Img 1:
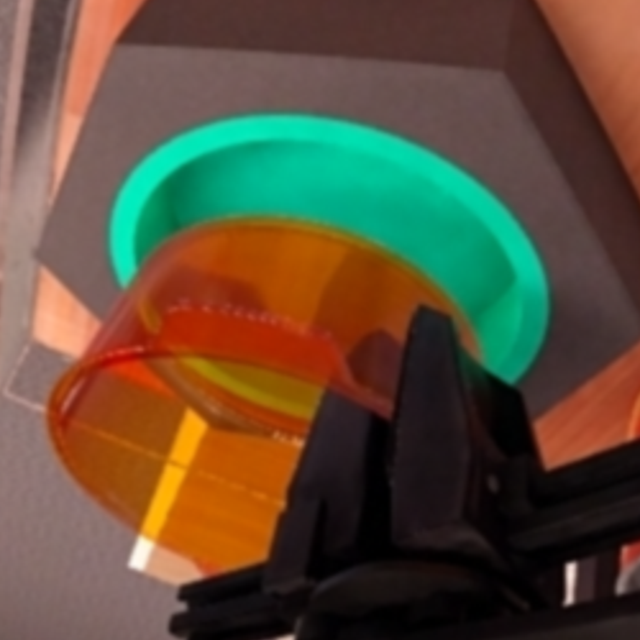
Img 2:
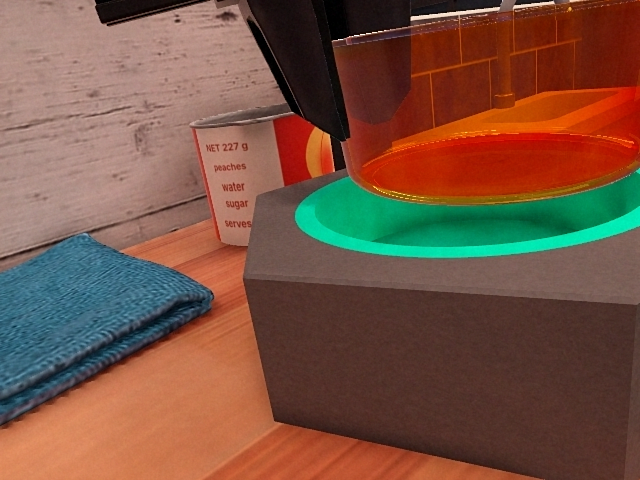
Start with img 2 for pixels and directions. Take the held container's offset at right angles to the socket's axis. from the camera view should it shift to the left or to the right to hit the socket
to the left
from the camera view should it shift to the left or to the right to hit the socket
to the left
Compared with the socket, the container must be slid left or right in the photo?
Left
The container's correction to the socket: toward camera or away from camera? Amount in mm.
Toward camera, 11 mm.
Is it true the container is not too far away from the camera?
No
